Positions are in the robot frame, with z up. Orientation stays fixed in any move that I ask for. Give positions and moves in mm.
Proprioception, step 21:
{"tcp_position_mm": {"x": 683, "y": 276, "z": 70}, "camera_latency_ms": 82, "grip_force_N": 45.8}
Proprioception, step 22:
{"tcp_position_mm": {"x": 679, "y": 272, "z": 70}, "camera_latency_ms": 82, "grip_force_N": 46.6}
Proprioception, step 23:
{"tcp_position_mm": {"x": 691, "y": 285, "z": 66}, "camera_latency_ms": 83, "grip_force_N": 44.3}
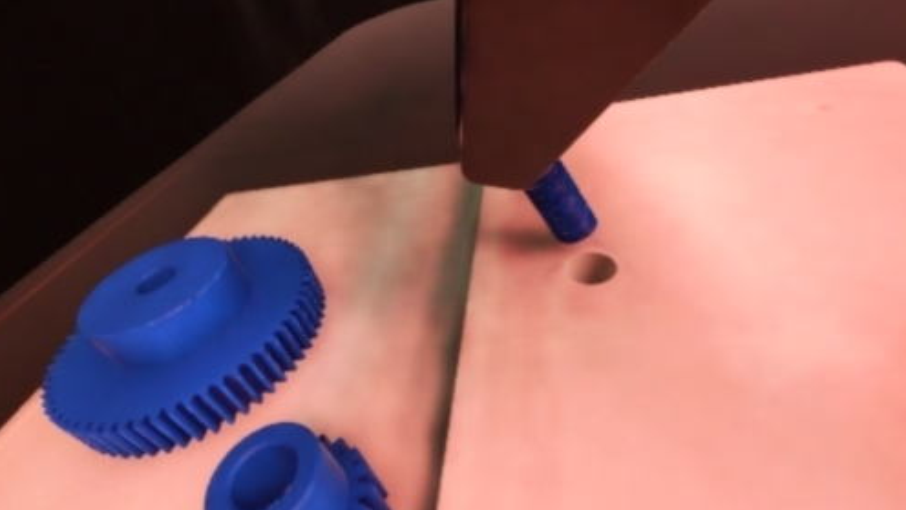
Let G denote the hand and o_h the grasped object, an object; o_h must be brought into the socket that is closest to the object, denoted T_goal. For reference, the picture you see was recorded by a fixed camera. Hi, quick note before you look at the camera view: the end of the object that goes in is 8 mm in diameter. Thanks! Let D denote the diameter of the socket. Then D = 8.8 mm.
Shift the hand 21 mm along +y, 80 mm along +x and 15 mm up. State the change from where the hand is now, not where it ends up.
{"x": 80, "y": 21, "z": 15}

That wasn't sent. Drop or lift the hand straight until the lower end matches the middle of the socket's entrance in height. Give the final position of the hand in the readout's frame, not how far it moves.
{"x": 691, "y": 285, "z": 62}
